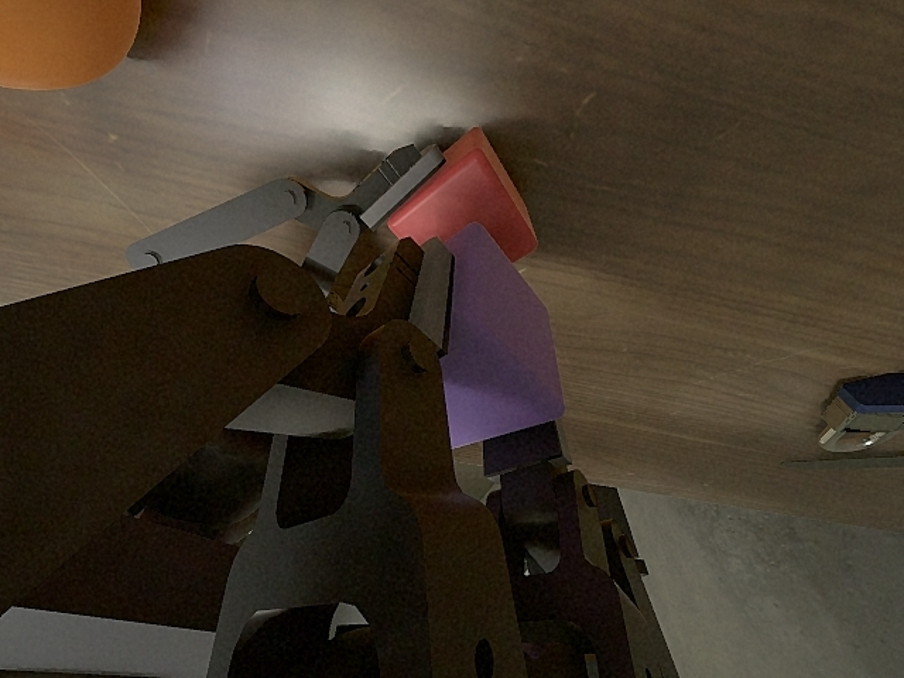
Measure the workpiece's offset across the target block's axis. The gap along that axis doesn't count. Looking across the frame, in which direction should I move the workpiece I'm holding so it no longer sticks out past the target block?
To the left.
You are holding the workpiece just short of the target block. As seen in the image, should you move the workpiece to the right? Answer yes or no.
No
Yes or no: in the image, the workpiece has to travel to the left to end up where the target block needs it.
Yes
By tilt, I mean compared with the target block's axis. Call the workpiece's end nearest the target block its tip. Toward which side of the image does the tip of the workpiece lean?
Right
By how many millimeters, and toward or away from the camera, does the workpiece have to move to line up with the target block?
11.6 mm toward the camera.
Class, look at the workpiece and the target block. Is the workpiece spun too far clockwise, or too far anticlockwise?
anticlockwise
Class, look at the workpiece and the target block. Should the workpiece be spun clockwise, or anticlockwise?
clockwise
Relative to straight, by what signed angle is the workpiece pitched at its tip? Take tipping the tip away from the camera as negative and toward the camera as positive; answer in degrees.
+3.5°
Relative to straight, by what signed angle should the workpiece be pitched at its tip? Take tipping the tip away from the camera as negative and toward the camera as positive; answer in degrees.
-3.5°
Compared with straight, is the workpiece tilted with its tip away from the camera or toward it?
It's tilted with its tip toward the camera.
